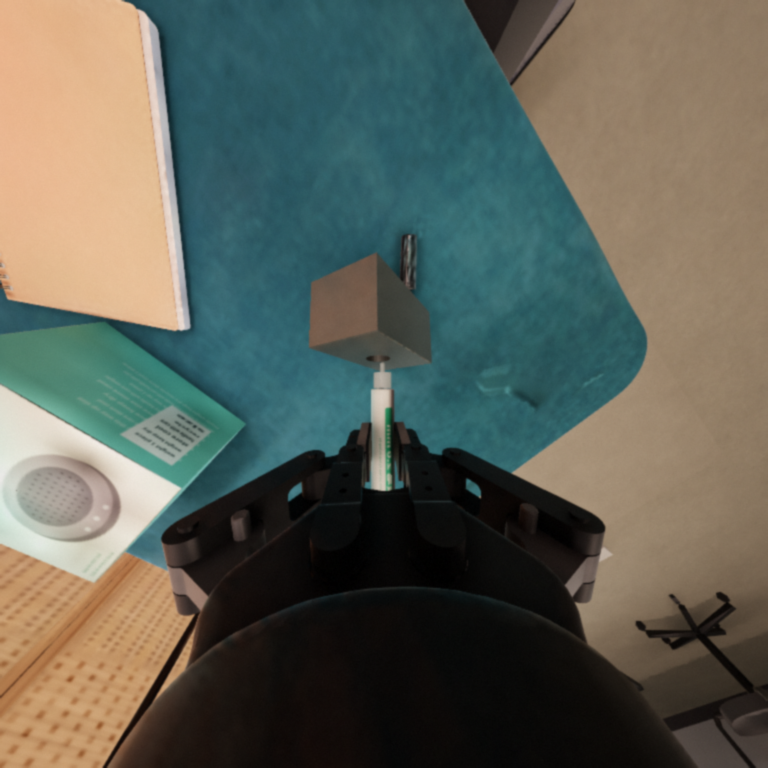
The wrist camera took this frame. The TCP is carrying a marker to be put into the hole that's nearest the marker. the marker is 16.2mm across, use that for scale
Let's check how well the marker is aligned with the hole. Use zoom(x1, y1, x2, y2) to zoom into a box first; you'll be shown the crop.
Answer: zoom(300, 330, 440, 470)
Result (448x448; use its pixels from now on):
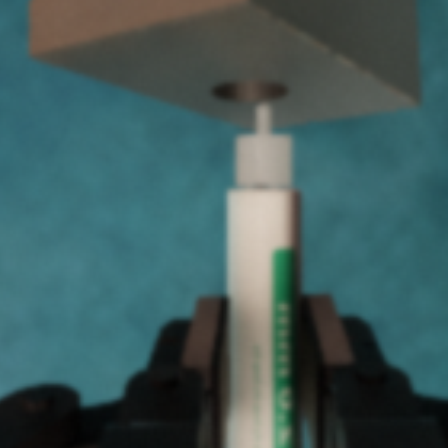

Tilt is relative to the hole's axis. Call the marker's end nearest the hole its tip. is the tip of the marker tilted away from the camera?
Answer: no

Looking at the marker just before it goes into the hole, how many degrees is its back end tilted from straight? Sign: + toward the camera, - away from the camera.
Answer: -6°

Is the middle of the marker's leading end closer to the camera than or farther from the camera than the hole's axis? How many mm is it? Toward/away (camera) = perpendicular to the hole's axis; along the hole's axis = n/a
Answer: Hard to tell from this view: probably between 12.0 mm closer and 0.0 mm. A closer look or another angle would help.

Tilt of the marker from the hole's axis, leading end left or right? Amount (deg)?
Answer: 0 degrees

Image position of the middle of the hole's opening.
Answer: (250, 91)

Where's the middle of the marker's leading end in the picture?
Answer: (263, 103)

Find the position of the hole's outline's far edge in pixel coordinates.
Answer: (250, 101)

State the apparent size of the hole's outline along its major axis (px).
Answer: 78 px

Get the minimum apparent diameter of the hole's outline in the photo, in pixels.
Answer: 21 px

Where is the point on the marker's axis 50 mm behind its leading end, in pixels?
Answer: (265, 333)

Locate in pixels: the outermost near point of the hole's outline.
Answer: (249, 80)

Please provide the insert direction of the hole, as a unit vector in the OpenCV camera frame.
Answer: [-0.02, -0.99, 0.16]

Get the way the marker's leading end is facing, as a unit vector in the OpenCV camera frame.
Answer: [-0.01, -1.00, 0.06]

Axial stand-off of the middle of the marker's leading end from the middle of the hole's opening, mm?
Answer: 3.2 mm

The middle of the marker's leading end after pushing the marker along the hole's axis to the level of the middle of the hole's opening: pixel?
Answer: (263, 89)
